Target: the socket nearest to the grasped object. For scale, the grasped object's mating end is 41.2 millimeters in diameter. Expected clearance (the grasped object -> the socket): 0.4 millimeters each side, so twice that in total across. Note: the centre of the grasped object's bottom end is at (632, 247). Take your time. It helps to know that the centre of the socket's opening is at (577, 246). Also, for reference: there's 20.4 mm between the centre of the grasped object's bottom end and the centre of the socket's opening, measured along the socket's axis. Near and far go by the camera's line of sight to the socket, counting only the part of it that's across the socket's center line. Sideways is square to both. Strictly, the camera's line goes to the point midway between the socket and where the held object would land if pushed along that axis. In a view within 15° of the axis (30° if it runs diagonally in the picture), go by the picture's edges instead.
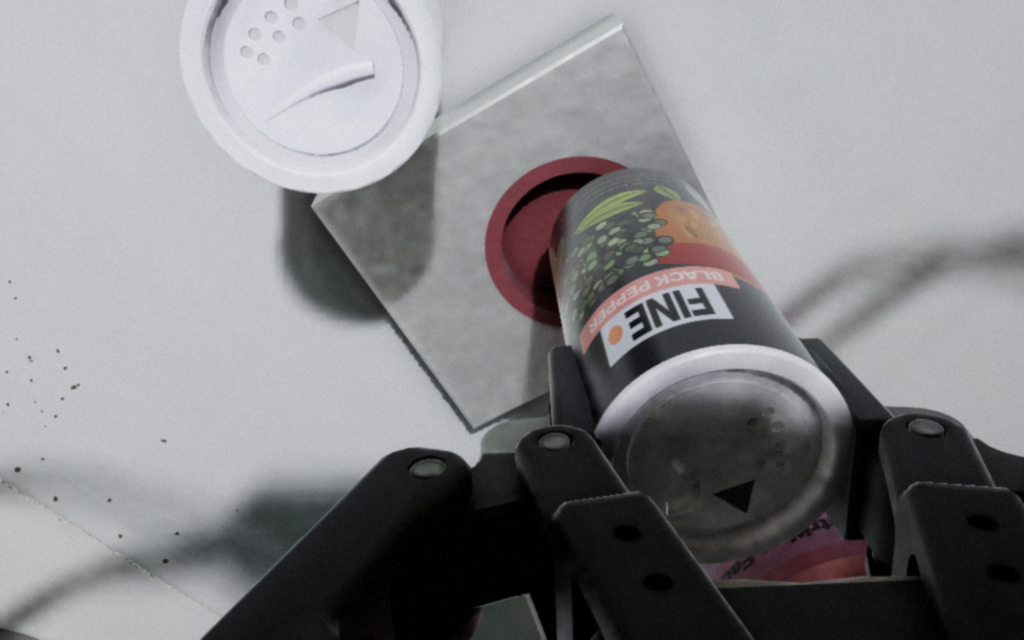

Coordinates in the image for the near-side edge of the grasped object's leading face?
(607, 173)
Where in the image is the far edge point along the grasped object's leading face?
(654, 316)
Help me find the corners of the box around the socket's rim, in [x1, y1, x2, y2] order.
[500, 172, 653, 314]
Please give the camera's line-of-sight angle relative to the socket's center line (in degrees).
24.0°
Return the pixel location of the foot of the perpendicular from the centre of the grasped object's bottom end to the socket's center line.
(586, 278)
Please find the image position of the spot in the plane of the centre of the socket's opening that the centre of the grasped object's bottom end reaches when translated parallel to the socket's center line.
(619, 217)
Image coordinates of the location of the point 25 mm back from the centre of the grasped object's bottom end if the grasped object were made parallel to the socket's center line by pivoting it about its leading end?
(650, 292)
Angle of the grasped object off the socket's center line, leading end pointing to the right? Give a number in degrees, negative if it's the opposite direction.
0.4
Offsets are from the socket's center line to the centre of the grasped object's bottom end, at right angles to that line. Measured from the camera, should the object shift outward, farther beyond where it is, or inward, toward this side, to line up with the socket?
Outward
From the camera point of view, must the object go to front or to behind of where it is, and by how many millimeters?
To behind, 3.8 mm
